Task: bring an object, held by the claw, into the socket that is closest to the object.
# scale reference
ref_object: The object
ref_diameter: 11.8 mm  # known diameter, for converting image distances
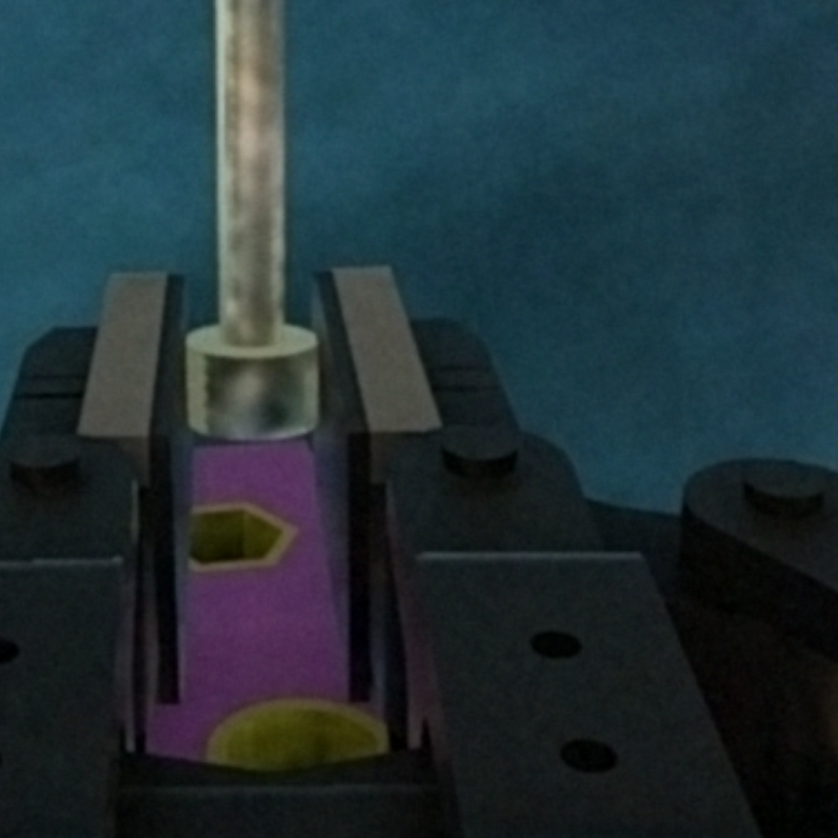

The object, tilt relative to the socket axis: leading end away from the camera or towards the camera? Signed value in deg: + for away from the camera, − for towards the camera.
-6
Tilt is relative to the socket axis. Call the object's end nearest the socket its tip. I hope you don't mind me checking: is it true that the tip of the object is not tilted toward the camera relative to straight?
No
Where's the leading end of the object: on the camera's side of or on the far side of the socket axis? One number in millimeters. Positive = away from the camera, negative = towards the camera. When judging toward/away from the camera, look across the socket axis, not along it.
5
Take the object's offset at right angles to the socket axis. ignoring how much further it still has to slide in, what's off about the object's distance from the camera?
it's too far
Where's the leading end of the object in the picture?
[252, 421]
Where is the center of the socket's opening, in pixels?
[303, 753]
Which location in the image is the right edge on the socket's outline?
[383, 754]
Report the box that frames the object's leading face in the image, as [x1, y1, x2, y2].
[185, 401, 318, 441]
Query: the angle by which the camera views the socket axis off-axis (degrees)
56
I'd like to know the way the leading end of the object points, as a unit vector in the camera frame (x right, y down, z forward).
[0.02, 0.98, 0.20]
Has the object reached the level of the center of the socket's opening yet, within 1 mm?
no
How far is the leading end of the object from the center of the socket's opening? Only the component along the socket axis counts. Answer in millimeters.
31 mm
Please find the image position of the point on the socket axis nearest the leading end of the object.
[305, 445]
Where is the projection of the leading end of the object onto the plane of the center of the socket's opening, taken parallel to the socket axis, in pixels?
[253, 720]
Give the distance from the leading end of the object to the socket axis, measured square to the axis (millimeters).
7
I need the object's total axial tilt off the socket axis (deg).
6
